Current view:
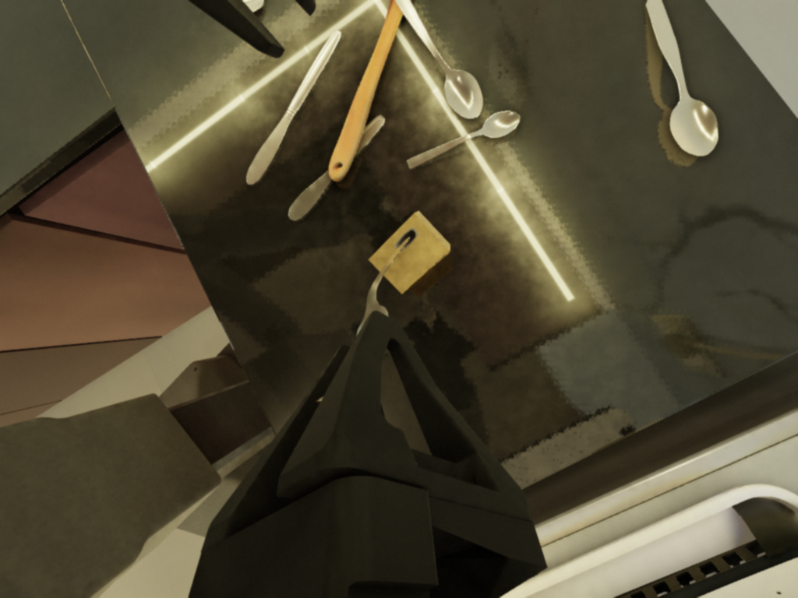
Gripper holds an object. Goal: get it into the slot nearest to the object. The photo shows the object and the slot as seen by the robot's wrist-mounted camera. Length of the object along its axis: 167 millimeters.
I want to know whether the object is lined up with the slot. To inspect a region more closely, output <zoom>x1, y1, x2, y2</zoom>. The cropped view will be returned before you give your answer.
<zoom>350, 210, 450, 310</zoom>
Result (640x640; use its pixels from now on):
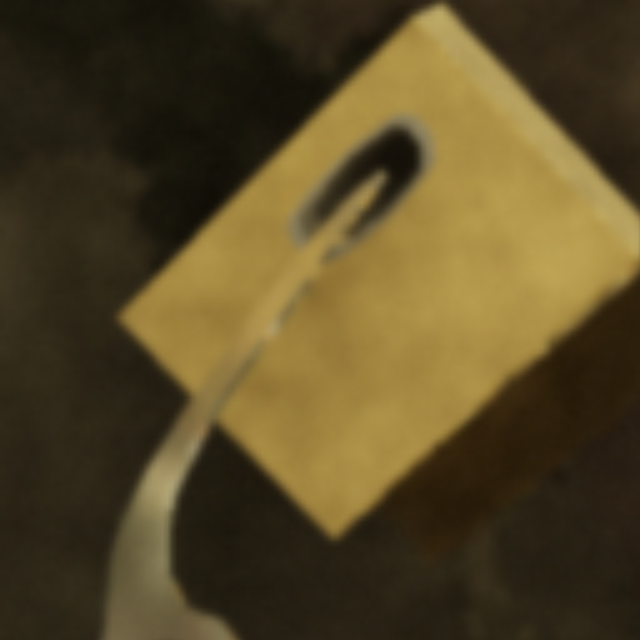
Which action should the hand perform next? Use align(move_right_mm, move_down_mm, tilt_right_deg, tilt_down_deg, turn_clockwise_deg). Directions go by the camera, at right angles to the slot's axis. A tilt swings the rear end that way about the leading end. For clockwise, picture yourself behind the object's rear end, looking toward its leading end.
align(0.1, -0.3, 2, -9, 0)
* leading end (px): (360, 193)
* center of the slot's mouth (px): (362, 189)
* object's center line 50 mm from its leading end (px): (278, 336)
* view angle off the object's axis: 19°
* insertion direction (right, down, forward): [0.16, -0.30, 0.94]
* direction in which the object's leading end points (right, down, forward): [0.18, -0.45, 0.87]
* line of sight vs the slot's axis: 11°
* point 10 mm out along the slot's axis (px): (350, 200)
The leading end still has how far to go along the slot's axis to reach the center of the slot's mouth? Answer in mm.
Unclear when looking along the axis: about 0 to 23 mm. A look from the side would help.
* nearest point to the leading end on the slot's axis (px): (360, 190)
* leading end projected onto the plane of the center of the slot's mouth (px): (361, 192)
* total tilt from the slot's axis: 9°
